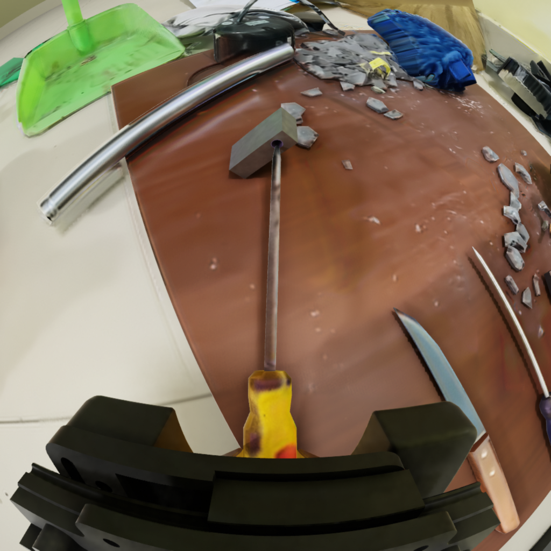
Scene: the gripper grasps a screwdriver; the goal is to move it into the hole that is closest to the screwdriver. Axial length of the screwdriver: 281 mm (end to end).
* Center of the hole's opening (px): (277, 144)
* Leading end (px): (277, 146)
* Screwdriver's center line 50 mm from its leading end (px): (276, 204)
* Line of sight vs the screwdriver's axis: 48°
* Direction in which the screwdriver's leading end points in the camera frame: [0.00, -0.96, 0.28]
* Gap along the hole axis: 1.1 mm
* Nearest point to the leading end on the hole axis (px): (277, 145)
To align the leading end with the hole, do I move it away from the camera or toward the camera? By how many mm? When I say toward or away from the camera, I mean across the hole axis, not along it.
Toward, 1.8 mm
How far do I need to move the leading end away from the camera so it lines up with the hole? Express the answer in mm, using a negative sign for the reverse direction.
-1.8
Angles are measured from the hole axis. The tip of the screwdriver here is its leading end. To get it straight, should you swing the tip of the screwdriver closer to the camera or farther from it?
farther
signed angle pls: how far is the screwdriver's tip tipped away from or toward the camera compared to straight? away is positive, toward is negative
-5°
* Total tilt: 5°
